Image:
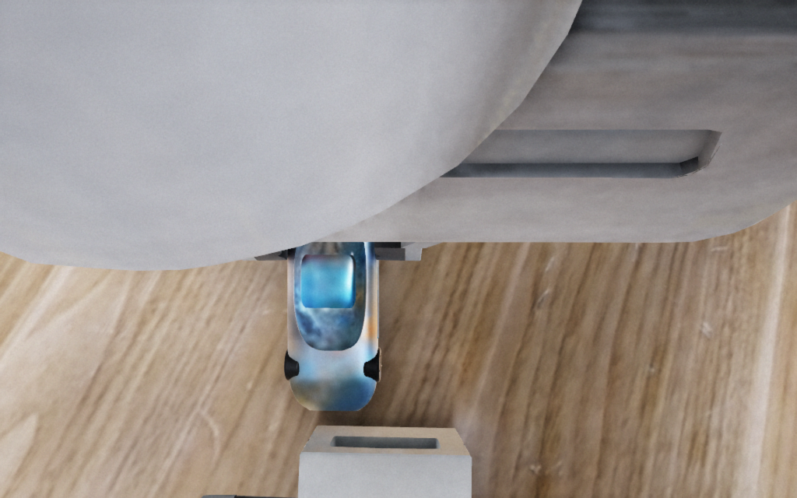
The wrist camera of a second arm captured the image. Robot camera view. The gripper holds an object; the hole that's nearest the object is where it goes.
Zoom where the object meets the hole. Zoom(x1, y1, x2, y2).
zoom(190, 198, 490, 498)
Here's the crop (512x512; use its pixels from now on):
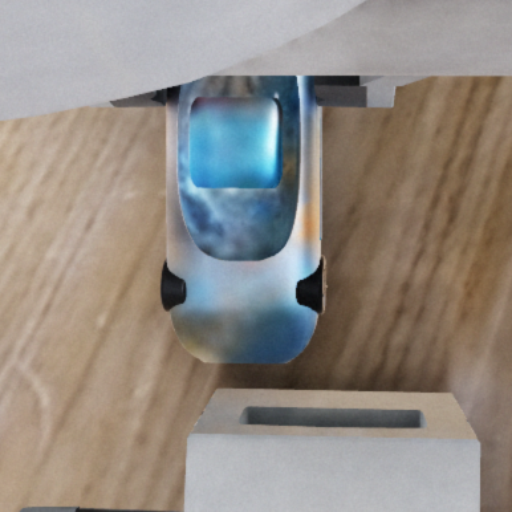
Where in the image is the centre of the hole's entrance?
(333,417)
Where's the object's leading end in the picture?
(245,362)
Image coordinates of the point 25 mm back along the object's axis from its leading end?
(245,236)
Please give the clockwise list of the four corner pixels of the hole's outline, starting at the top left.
(244,406), (422,409), (429,429), (236,425)
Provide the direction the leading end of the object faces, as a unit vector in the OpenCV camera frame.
[0.00, 1.00, 0.01]
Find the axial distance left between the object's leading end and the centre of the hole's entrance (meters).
0.0058
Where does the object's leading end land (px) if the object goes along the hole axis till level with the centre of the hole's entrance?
(244,393)
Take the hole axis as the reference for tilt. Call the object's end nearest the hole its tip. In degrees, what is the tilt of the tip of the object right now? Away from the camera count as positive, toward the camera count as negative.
+7°
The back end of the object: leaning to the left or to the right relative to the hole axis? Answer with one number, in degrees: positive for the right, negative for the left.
-2
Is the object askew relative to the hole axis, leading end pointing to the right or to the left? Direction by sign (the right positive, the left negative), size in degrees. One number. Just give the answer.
2
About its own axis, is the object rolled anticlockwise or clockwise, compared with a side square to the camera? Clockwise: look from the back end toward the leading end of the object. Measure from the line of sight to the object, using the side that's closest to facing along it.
Clockwise
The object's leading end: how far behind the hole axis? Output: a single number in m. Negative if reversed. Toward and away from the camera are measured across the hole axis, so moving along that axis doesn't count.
0.0181
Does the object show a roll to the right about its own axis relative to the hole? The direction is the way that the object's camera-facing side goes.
No
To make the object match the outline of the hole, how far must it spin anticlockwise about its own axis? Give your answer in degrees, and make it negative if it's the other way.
3
